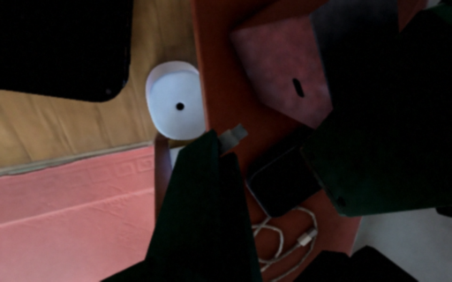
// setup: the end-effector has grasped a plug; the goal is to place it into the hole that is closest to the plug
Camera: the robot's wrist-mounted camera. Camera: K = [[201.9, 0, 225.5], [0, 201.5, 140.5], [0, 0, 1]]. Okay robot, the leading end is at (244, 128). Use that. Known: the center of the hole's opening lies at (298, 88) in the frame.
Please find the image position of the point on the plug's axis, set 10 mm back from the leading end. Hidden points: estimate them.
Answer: (229, 139)
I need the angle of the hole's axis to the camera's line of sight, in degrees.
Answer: 64°
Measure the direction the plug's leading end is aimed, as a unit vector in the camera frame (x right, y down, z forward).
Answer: [0.80, -0.56, -0.19]
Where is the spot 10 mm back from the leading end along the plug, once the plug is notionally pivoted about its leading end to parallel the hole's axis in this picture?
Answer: (229, 139)
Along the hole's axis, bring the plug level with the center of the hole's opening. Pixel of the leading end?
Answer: (296, 92)
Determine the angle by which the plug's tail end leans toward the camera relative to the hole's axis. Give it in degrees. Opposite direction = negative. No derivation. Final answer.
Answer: -13
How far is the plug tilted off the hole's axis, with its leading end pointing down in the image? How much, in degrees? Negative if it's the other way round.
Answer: -1
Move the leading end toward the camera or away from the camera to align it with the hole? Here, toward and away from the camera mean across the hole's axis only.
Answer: Toward
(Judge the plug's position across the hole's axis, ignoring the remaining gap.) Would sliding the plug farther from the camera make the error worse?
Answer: Yes
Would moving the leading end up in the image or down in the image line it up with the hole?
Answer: Up
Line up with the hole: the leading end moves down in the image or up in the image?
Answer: Up
